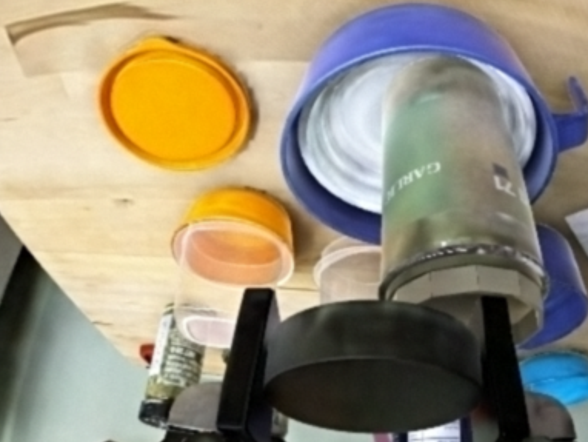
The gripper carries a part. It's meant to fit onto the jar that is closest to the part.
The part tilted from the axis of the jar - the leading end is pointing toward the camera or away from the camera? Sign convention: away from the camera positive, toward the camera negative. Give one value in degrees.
4
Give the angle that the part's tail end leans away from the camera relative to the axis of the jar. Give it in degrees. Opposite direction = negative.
-4
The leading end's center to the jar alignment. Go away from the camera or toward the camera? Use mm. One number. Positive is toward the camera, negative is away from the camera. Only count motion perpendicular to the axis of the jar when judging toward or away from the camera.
-14.7
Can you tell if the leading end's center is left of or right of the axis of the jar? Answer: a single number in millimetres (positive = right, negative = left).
-24.0
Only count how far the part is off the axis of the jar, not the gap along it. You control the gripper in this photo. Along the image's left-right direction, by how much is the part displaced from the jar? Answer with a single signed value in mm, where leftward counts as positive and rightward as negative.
+24.0 mm
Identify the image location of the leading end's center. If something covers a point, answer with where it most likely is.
(373, 355)
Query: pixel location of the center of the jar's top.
(467, 330)
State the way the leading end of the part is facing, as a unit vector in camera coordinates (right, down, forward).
[0.02, -0.84, 0.54]
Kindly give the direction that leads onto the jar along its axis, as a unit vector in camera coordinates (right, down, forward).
[0.02, -0.88, 0.48]
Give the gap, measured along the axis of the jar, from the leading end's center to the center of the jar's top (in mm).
12.4 mm
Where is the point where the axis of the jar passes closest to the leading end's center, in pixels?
(470, 373)
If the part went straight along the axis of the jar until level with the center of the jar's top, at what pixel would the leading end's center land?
(374, 309)
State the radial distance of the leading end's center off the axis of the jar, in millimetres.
28.2 mm
